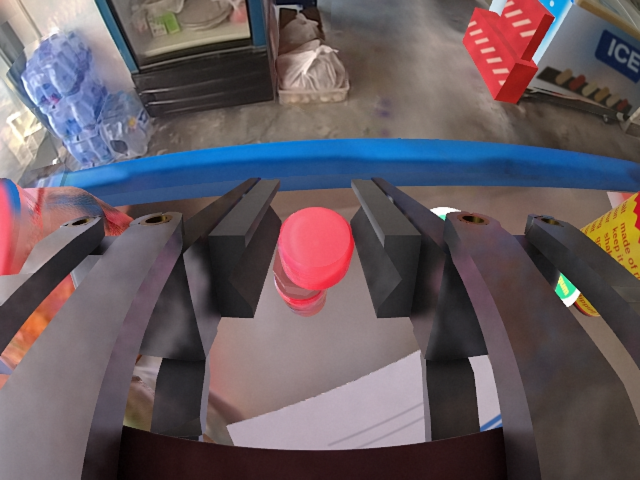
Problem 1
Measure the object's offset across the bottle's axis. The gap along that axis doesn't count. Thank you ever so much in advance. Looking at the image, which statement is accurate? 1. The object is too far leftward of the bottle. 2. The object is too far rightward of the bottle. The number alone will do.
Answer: 2
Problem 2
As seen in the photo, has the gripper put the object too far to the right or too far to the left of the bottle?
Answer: It has put it too far to the right.
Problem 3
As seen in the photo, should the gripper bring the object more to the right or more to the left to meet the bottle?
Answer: It should bring it more to the left.
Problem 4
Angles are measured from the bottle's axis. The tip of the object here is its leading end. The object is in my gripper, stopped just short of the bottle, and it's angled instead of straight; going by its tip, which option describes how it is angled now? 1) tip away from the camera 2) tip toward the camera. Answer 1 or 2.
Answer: 2
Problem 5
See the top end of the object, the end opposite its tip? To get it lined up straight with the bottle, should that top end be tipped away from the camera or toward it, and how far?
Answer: Toward the camera, 7 degrees.
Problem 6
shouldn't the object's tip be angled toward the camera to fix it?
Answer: no
